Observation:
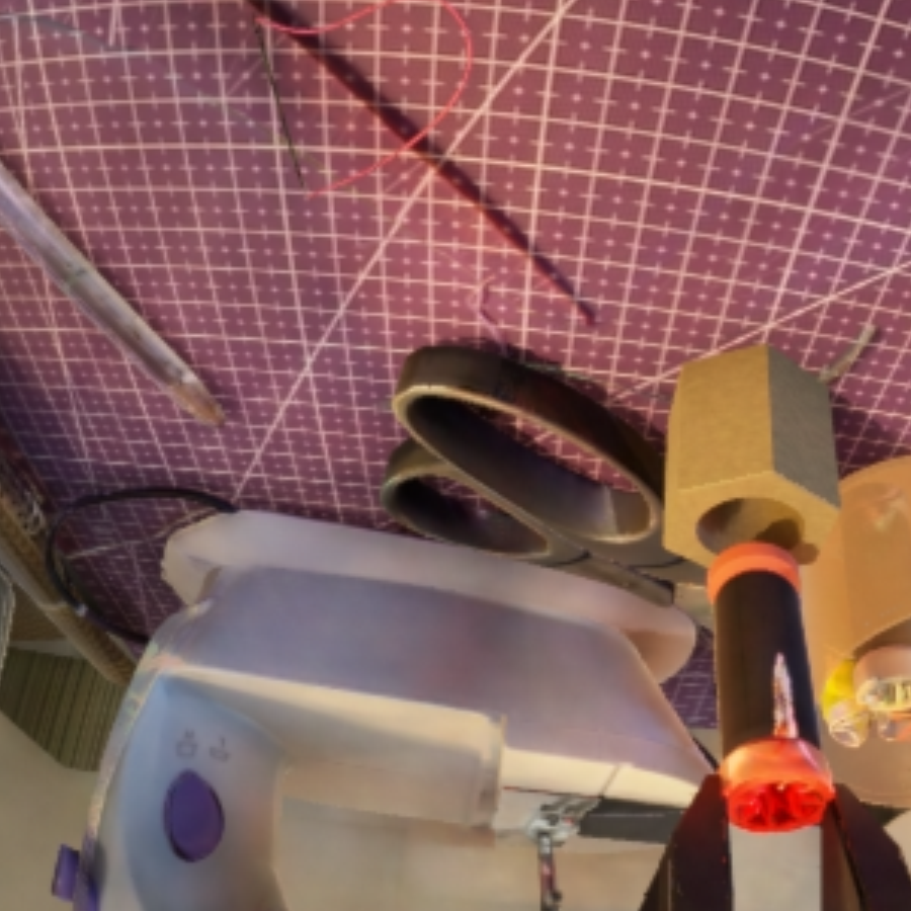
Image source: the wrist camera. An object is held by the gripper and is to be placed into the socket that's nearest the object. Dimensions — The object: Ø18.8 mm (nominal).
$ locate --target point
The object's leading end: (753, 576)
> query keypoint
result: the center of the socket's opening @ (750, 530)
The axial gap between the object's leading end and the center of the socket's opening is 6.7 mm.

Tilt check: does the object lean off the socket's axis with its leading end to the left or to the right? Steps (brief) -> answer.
Leading end at (753, 576)
50 mm back along its center line: (774, 782)
If it were straight, that would be at (764, 812)
The difference has a component of 11.4 px to the right
At about 5.8 px/mm, that's 11.4 / 5.8 = 2.0 mm
Its tail end leans asin(2.0 / 50) = 2° that way, so its leading end points to the left
So: left
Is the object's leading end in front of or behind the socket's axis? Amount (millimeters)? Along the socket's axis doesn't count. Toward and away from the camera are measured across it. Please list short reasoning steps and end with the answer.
Leading end at (753, 576), socket at (750, 530)
Gap along the axis ≈ 6.7 mm
Pushed straight in, it lands at (752, 549)
Its miss has a component of 19.0 px away from the viewer
Scale that way ≈ 2.78 px/mm
Offset = 19.0 / 2.78 = 6.8 mm
So: 6.8 mm behind
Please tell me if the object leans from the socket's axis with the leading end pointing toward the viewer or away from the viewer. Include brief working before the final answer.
If it were straight, the object would be seen about 58° from end-on
It's seen about 43° from end-on
Its tail end leans 58 - 43 = 15° toward the viewer, so its leading end points away from the viewer
So: away
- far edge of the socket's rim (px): (751, 560)
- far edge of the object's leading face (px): (755, 608)
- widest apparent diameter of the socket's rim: 110 px
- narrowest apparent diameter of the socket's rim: 64 px
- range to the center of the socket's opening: 17.9 cm
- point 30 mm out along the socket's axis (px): (755, 663)
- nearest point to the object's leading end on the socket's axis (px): (751, 557)
